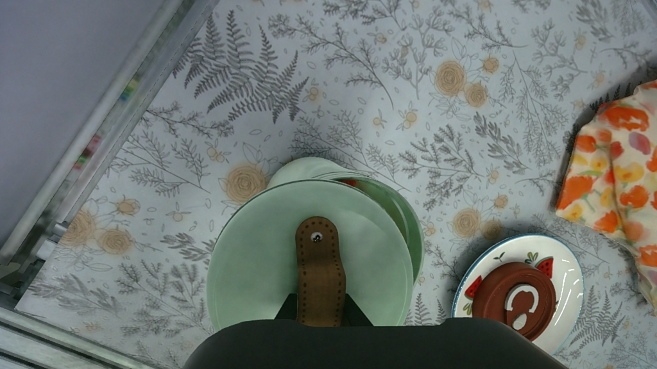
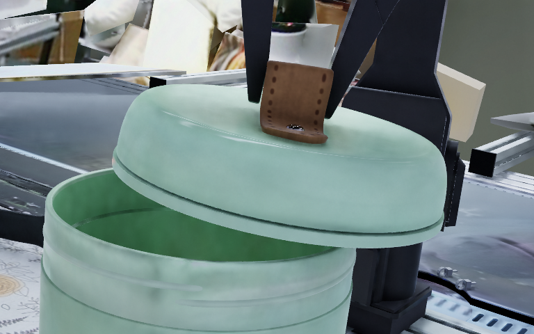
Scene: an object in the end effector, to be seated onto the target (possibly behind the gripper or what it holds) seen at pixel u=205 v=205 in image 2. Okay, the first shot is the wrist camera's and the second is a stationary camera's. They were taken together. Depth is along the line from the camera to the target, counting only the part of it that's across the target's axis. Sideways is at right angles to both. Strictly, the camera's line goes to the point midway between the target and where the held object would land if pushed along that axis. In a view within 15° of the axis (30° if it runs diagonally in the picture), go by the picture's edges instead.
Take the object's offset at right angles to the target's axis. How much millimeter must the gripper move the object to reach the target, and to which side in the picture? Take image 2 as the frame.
23.8 mm to the left

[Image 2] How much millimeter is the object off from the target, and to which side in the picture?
23.8 mm to the right

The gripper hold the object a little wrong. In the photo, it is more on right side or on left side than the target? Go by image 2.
Right side

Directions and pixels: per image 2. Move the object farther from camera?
No

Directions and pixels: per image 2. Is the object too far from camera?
Yes

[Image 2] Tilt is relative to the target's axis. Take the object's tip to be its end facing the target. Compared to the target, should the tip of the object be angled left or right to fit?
Right.
